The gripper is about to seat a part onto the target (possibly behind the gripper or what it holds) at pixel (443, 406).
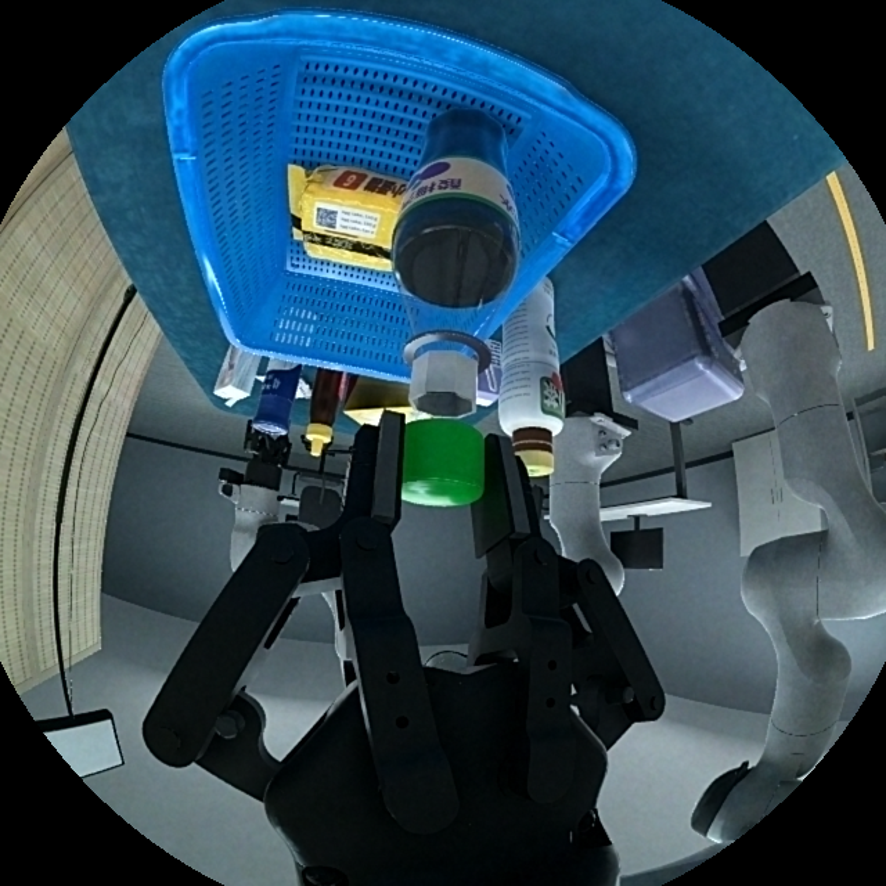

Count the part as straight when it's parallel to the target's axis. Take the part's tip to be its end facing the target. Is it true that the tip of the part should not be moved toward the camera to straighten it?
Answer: No

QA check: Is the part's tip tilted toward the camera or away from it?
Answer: The tip is tilted 9° away from the camera.

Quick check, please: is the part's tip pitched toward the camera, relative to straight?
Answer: No
